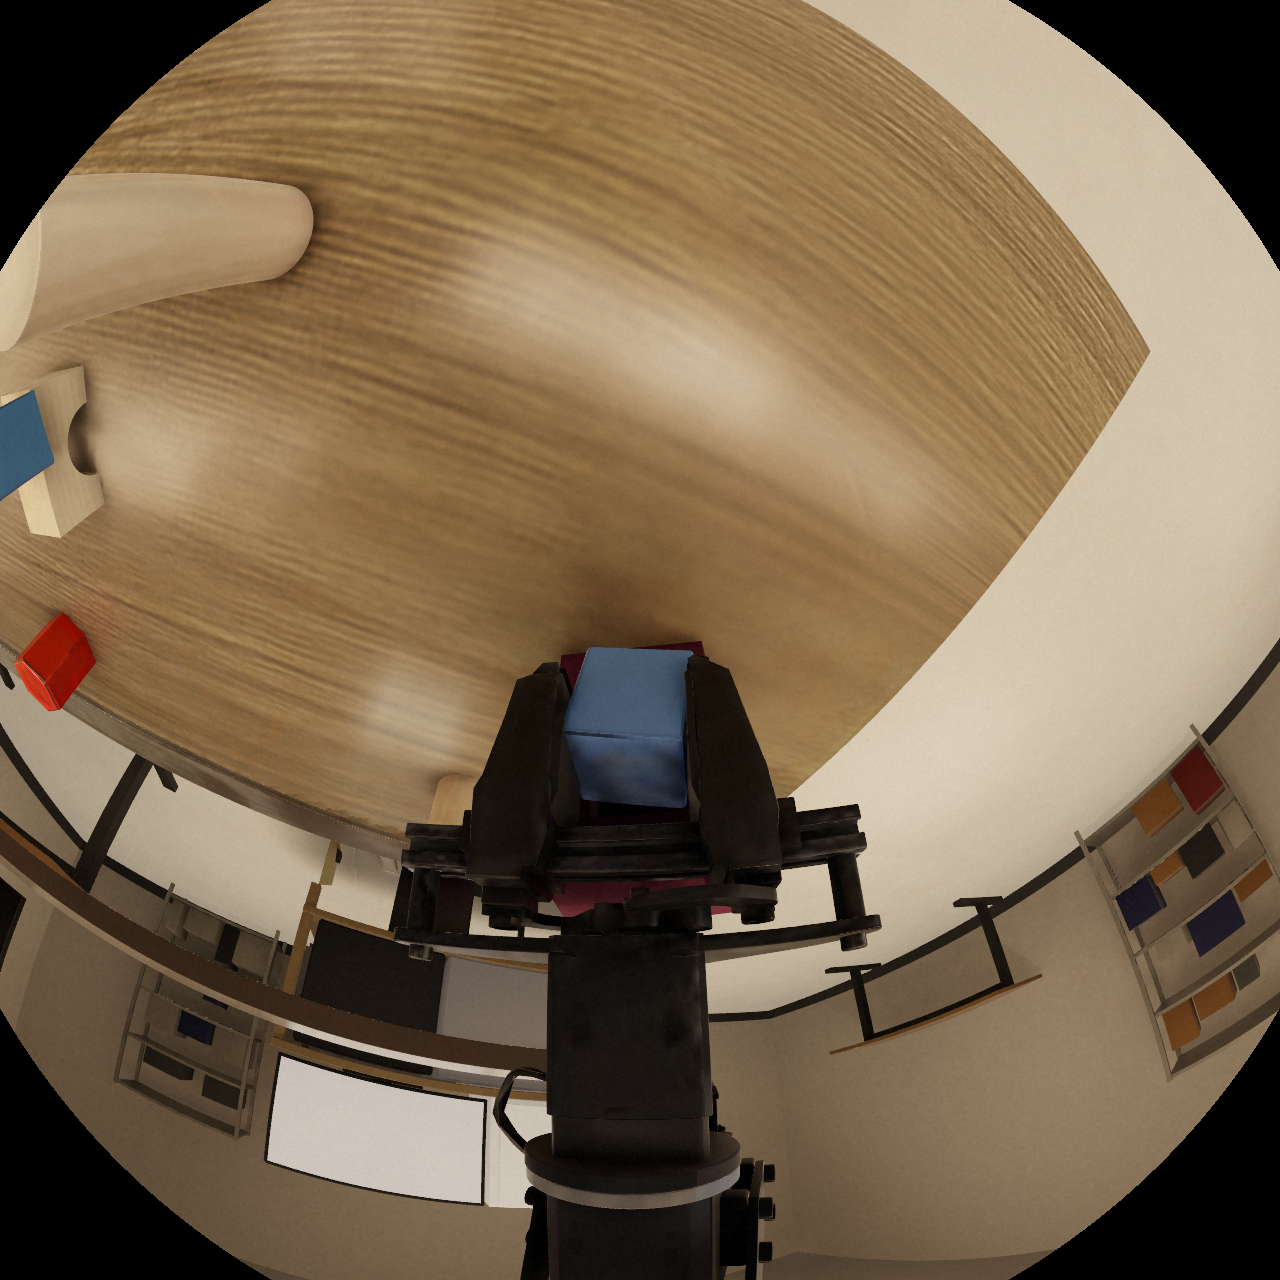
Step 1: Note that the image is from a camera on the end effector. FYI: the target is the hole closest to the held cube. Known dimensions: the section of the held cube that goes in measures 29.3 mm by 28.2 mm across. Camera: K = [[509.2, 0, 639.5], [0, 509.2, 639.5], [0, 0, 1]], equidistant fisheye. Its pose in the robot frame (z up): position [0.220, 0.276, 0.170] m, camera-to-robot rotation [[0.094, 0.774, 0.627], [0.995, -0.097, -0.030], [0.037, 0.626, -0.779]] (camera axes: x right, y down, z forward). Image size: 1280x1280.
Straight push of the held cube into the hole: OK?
No. Twist the held cube 12 degrees counterclockwise, as seen from its rear end. Then guide it straight in.

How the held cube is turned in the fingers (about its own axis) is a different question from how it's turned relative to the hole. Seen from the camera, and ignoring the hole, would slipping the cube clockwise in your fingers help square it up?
No

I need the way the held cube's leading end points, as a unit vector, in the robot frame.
[1.00, 0.01, -0.01]

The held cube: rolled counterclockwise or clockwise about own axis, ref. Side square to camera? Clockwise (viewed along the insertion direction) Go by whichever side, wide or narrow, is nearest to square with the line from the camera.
clockwise

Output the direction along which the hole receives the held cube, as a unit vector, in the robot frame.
[1.00, 0.00, 0.00]

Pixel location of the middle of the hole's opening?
[640, 769]

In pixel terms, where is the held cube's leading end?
[641, 762]

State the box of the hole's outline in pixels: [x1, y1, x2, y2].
[589, 725, 697, 818]

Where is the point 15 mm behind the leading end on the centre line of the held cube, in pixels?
[635, 727]

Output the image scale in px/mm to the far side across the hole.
2.8

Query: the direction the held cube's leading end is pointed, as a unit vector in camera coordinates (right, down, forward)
[0.10, 0.76, 0.64]

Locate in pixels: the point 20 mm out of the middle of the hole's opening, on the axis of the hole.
[633, 723]

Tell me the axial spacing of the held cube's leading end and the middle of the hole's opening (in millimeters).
3 mm

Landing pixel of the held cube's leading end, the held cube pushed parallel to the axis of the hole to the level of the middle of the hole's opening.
[642, 769]

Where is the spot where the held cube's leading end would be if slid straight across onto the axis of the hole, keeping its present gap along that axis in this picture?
[639, 762]
